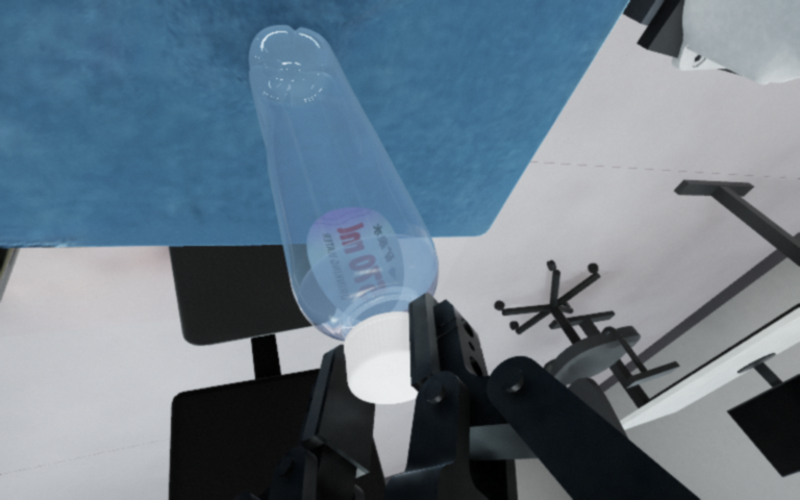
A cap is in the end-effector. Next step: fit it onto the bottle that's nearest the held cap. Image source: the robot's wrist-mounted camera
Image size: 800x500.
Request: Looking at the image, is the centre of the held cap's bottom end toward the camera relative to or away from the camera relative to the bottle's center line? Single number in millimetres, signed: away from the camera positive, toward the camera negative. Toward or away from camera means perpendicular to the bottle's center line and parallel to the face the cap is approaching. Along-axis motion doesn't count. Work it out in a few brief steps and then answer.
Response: Leading end at (390, 342), bottle at (384, 321)
Gap along the axis ≈ 9.3 mm
Pushed straight on, it lands at (382, 319)
Its miss has a component of 2.5 px toward the camera
Scale that way ≈ 1.37 px/mm
Offset = 2.5 / 1.37 = 1.8 mm
Answer: -1.8
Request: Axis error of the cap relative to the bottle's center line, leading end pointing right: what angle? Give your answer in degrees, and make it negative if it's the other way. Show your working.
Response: Leading end at (390, 342)
10 mm back along its center line: (394, 367)
If it were straight, that would be at (399, 368)
The difference has a component of 4.3 px left
At about 3.05 px/mm, that's 4.3 / 3.05 = 1.4 mm
Its rear end leans asin(1.4 / 10) = 8° that way, so its leading end points right
Answer: +8
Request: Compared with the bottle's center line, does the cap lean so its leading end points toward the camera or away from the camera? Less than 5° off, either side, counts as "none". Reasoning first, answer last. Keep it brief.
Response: If it were straight, the cap would be seen about 64° from end-on
It's seen about 54° from end-on
Its rear end leans 64 - 54 = 10° toward the camera, so its leading end points away from the camera
Answer: away
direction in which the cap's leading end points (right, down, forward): [-0.16, -0.65, 0.75]
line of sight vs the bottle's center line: 61°
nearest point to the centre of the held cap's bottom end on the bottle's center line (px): (392, 343)
